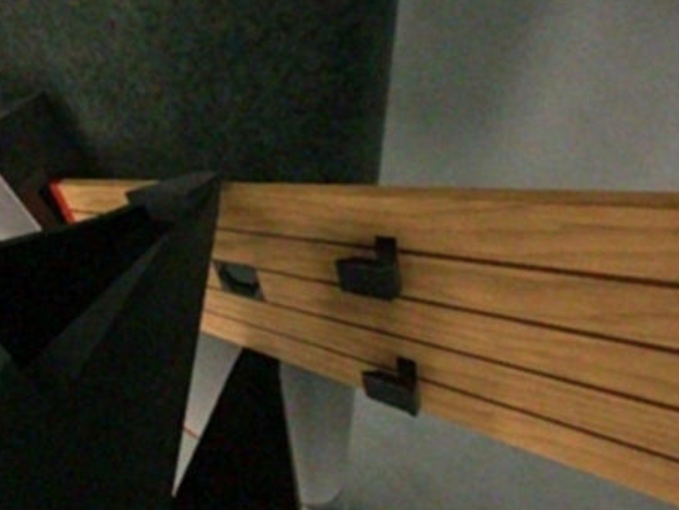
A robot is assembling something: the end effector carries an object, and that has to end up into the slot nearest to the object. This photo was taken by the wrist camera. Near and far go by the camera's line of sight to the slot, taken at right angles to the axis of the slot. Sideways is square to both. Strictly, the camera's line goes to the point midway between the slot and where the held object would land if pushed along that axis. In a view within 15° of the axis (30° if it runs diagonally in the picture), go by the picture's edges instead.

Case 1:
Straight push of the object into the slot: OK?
Not yet. Roll the object 8 deg anticlockwise, as seen from its back end. Shift the object 0.0016 m further from the camera. Then push it straight in.
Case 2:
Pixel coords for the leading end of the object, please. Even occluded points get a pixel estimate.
(83, 240)
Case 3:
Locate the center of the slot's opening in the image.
(80, 240)
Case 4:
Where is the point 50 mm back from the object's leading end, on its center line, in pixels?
(156, 256)
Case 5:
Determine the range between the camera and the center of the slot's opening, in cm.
18.2 cm
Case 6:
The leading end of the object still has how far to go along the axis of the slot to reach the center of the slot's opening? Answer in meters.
0.0040 m
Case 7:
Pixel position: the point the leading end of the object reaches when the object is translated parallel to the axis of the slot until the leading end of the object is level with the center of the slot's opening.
(78, 239)
